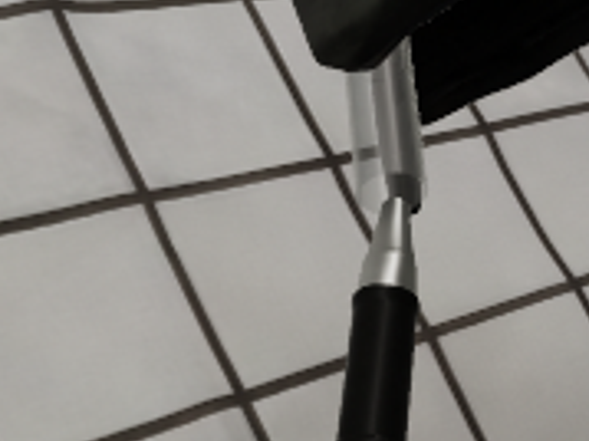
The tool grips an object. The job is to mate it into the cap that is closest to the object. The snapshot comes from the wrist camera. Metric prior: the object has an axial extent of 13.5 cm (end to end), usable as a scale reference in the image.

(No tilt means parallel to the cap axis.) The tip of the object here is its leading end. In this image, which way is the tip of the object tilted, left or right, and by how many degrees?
Right, 10 degrees
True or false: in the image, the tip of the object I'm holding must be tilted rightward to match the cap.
False
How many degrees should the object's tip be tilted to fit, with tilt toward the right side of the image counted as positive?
-10°
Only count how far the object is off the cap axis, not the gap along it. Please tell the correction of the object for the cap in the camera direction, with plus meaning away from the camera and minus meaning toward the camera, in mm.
+3.5 mm
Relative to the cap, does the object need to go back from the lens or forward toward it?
Back from the lens, 3.5 mm.
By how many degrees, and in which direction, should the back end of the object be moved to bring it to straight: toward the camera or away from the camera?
3°, away from the camera
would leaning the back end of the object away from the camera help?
yes
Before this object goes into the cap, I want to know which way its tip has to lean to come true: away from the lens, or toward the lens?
Toward the lens
